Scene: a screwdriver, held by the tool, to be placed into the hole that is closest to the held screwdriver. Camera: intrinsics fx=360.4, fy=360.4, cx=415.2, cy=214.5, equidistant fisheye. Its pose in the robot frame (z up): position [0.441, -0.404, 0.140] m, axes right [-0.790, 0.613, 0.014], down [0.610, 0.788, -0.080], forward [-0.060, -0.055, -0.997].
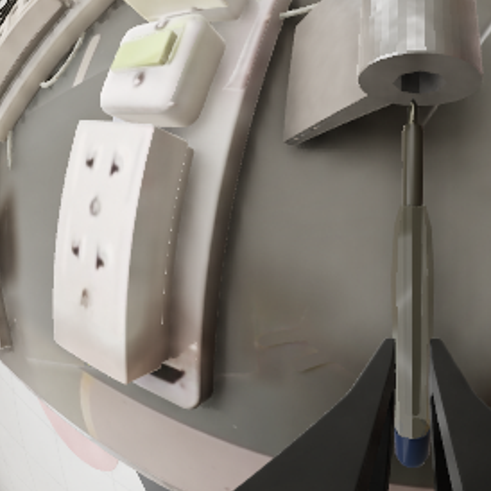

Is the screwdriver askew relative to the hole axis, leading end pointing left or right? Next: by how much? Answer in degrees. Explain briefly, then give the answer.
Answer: Leading end at (413, 96)
50 mm back along its center line: (412, 274)
If it were straight, that would be at (414, 283)
The difference has a component of 2.7 px left
At about 3.69 px/mm, that's 2.7 / 3.69 = 0.7 mm
Its tail end leans asin(0.7 / 50) = 1° that way, so its leading end points right
=> right, 1°
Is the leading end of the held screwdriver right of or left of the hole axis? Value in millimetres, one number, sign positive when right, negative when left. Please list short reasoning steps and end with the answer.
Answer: Leading end at (413, 96), hole at (420, 83)
Gap along the axis ≈ 0.3 mm
Pushed straight in, it lands at (413, 95)
Its miss has a component of 6.9 px left
Scale that way ≈ 3.8 px/mm
Offset = 6.9 / 3.8 = 1.8 mm
=> -1.8
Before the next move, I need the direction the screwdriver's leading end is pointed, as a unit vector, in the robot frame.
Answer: [-0.60, -0.77, 0.23]
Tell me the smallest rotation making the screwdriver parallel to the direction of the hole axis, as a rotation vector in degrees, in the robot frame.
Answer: [10, -8, 1]
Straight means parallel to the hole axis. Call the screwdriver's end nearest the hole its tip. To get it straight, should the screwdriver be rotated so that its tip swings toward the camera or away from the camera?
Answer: Away from the camera
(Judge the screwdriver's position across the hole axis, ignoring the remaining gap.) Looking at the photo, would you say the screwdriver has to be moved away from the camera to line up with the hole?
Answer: No
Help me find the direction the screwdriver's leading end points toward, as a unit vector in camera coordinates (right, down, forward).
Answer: [0.00, -0.99, -0.15]
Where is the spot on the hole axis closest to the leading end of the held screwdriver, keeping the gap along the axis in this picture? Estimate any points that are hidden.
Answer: (420, 84)
